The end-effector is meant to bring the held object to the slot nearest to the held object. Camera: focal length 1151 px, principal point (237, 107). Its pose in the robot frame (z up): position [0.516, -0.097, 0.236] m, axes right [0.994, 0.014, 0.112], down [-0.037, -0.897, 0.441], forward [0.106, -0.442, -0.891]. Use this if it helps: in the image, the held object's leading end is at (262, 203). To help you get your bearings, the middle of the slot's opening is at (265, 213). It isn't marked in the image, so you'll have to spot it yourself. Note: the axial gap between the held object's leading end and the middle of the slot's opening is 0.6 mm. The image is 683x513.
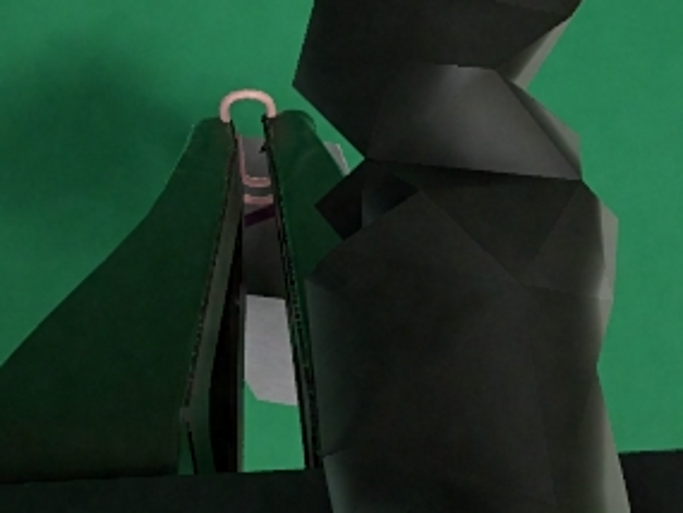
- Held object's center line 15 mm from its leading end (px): (256, 147)
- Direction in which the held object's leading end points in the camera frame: [0.07, 0.58, 0.81]
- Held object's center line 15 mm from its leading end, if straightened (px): (234, 144)
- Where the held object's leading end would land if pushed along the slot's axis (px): (263, 205)
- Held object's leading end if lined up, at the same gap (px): (264, 211)

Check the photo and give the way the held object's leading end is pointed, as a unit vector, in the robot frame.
[0.14, -0.88, -0.46]

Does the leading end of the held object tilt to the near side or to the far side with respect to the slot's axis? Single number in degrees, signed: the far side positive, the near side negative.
8

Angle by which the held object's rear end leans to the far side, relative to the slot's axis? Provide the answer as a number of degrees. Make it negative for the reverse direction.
-8

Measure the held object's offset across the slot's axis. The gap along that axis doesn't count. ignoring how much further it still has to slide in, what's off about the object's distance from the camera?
it's too far

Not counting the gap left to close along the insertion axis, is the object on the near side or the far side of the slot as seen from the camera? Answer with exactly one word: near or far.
far

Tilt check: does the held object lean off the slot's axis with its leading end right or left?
Left

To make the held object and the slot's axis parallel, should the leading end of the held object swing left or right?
Right

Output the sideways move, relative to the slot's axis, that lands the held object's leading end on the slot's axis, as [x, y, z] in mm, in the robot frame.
[0.2, -0.5, 1.5]

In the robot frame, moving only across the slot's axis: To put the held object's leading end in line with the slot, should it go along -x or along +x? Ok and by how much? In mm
0.2 mm +x

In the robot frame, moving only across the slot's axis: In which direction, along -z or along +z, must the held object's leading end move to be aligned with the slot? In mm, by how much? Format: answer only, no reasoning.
1.5 mm +z

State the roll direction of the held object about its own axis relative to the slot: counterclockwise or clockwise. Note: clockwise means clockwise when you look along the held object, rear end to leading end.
Clockwise

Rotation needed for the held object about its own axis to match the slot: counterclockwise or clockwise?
Counterclockwise
